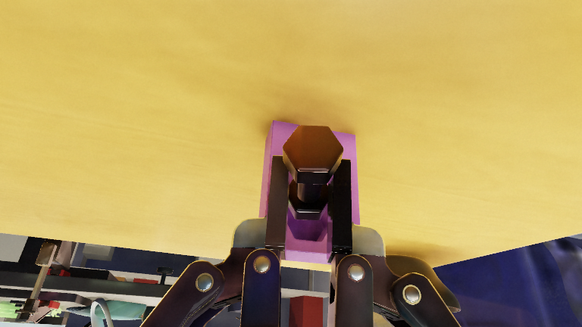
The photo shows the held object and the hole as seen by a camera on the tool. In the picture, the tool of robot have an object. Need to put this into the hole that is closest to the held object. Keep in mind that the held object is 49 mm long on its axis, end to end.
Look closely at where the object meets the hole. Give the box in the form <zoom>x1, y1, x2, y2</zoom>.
<zoom>230, 70, 410, 250</zoom>
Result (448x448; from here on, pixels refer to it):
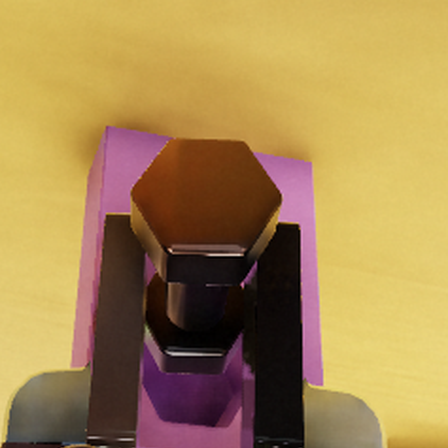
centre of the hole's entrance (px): (195, 365)
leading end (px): (192, 329)
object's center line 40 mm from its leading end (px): (203, 224)
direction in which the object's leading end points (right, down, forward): [0.00, 0.49, 0.87]
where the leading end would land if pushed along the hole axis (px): (172, 352)
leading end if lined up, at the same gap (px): (217, 343)
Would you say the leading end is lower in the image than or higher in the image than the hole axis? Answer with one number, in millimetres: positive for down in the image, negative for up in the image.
-2
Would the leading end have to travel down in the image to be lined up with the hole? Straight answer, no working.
yes
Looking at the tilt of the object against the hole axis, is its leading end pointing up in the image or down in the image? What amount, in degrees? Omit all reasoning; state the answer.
down, 2.9°
